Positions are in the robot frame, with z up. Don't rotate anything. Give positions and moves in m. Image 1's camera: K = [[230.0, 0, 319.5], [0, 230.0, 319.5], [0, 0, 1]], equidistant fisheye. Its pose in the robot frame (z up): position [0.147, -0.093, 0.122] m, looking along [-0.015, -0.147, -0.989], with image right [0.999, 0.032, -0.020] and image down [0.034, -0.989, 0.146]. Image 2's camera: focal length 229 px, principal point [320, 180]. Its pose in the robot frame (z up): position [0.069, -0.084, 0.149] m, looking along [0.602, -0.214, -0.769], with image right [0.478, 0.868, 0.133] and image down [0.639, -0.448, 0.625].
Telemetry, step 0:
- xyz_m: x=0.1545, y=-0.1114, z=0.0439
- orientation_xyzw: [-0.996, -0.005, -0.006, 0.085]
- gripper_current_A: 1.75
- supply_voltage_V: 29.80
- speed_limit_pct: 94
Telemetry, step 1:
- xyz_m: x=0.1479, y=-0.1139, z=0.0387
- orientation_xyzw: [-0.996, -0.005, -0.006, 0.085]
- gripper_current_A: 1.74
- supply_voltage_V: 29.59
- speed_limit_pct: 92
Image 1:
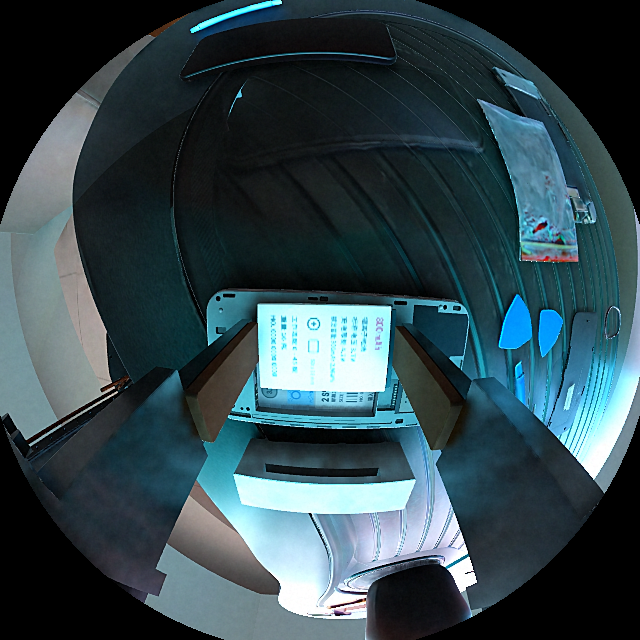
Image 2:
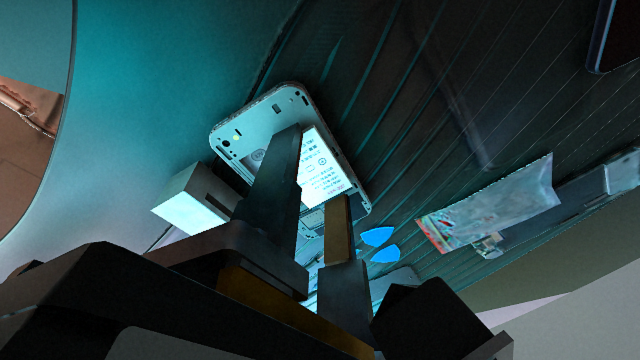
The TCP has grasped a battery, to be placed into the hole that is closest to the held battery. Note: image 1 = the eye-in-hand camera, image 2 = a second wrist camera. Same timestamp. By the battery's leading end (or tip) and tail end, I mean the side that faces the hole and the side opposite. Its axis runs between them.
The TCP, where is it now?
x=0.1479, y=-0.1139, z=0.0387

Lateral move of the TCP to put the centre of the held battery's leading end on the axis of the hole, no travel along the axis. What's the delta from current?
x=0.0004, y=0.0000, z=0.0075

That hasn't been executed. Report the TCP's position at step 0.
x=0.1545, y=-0.1114, z=0.0439

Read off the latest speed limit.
92%
